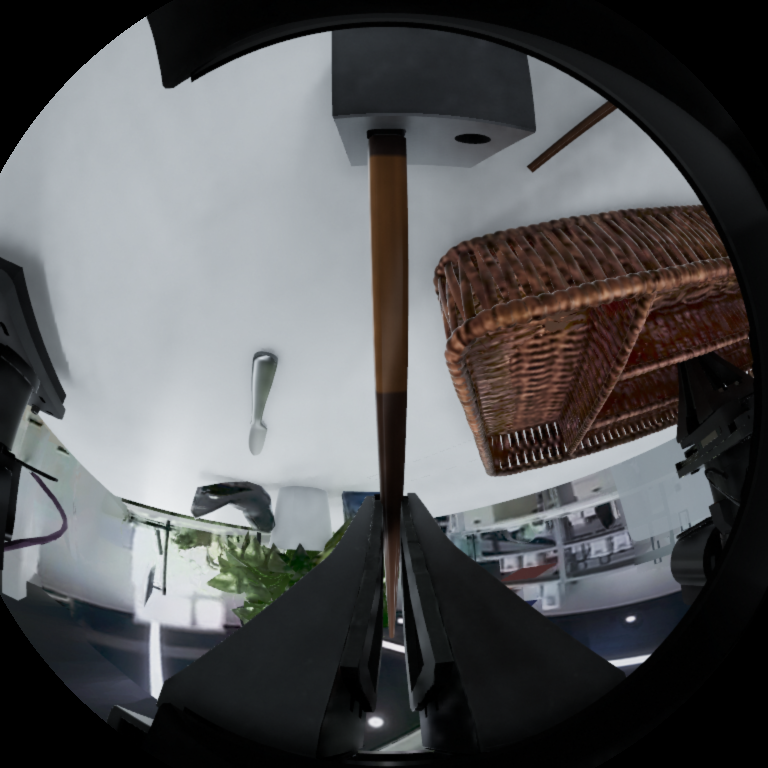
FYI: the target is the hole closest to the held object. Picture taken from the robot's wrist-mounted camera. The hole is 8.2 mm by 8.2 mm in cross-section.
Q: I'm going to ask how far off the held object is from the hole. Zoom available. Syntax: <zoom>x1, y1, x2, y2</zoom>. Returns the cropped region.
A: <zoom>310, 120, 470, 280</zoom>
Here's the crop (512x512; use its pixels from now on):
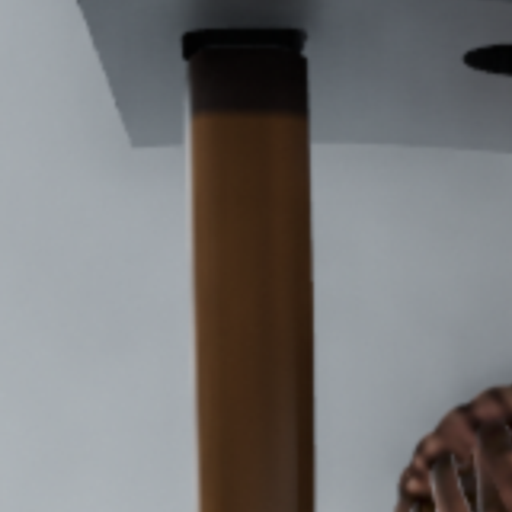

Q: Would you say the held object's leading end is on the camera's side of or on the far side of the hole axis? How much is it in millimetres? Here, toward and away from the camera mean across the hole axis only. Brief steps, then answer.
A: Leading end at (244, 60), hole at (243, 46)
Gap along the axis ≈ 1.8 mm
Pushed straight in, it lands at (243, 36)
Its miss has a component of 10.1 px towards the camera
Scale that way ≈ 4.39 px/mm
Offset = 10.1 / 4.39 = 2.3 mm
Answer: camera's side, 2.3 mm

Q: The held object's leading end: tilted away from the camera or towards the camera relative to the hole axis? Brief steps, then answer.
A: If it were straight, the held object would be seen about 72° from end-on
It's seen about 68° from end-on
Its tail end leans 72 - 68 = 4° towards the camera, so its leading end points away from the camera
Answer: away

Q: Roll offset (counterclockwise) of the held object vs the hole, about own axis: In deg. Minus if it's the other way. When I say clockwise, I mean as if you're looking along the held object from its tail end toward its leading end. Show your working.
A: Across its leading end, its midline runs from (185, 59) to (301, 62)
Matched to the hole, that would run from (185, 61) to (302, 60)
So it's rolled about 5° clockwise
Answer: -5

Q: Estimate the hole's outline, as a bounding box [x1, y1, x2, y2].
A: [180, 28, 310, 65]

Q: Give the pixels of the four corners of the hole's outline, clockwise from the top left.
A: (180, 30), (310, 28), (298, 62), (183, 65)

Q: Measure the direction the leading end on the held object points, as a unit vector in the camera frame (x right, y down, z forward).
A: [-0.02, -0.91, -0.41]

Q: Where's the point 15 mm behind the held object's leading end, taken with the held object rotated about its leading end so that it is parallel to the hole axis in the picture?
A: (251, 268)
